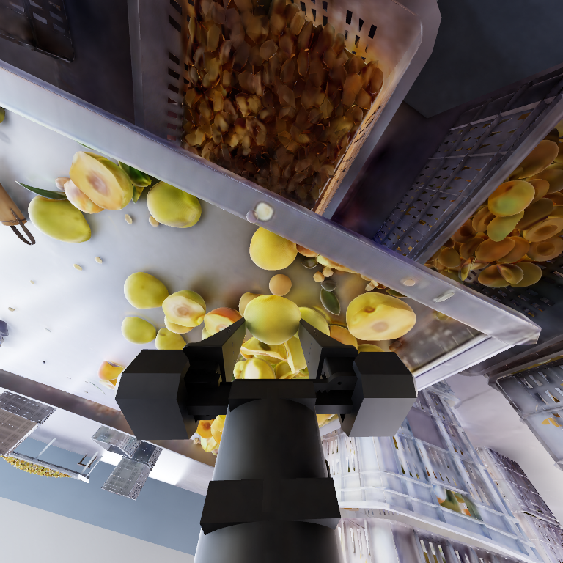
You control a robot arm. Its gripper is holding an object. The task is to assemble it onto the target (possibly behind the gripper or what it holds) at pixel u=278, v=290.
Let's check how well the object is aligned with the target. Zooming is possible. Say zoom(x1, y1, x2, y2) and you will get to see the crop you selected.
zoom(230, 250, 330, 350)
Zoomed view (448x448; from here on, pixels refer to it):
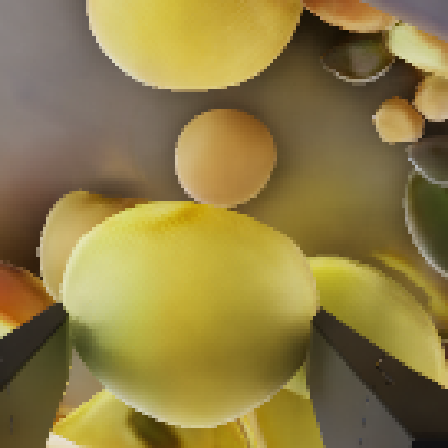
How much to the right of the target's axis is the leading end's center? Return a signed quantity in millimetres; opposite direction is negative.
2.1
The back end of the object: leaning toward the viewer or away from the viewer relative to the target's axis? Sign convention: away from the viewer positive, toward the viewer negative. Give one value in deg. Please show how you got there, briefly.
If it were straight, the object would be seen about 46° from end-on
It's seen about 37° from end-on
Its back end leans 46 - 37 = 9° toward the viewer, so its leading end points away from the viewer
So: -9
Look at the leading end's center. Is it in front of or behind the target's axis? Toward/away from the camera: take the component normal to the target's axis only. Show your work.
Leading end at (188, 299), target at (217, 182)
Gap along the axis ≈ 41.7 mm
Pushed straight on, it lands at (218, 200)
Its miss has a component of 17.5 px away from the viewer
Scale that way ≈ 2.68 px/mm
Offset = 17.5 / 2.68 = 6.5 mm
So: behind
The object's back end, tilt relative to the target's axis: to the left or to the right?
right
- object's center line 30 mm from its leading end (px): (188, 383)
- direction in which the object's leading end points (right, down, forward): [-0.04, -0.44, 0.90]
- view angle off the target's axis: 38 degrees
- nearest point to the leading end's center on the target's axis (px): (186, 279)
